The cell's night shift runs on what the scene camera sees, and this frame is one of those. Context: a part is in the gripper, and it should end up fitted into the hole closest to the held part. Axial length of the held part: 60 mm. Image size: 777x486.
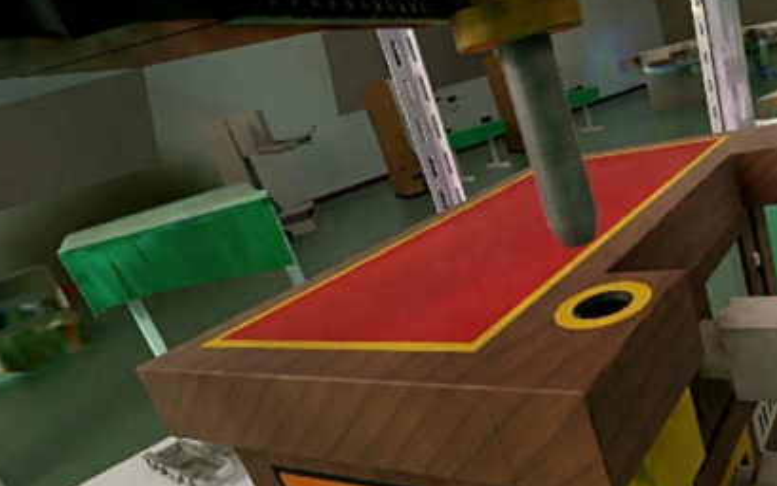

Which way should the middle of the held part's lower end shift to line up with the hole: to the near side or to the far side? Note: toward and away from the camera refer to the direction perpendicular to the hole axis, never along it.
Far side

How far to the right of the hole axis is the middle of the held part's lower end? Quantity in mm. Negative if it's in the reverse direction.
-1

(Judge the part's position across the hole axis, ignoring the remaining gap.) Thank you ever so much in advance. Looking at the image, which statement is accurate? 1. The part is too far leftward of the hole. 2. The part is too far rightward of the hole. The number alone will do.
1

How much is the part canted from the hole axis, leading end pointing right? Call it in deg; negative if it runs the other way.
-0.5

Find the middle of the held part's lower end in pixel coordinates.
[579, 242]

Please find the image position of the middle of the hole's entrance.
[602, 303]

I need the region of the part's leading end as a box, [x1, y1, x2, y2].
[559, 235, 599, 250]

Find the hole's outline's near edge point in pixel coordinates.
[606, 314]

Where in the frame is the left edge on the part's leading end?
[559, 248]

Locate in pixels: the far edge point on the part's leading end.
[578, 237]

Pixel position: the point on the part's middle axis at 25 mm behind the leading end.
[520, 29]

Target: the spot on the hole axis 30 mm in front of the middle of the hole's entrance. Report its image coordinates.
[536, 71]

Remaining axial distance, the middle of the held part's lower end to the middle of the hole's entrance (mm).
10 mm

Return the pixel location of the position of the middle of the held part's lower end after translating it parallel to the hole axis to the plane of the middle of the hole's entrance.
[600, 314]
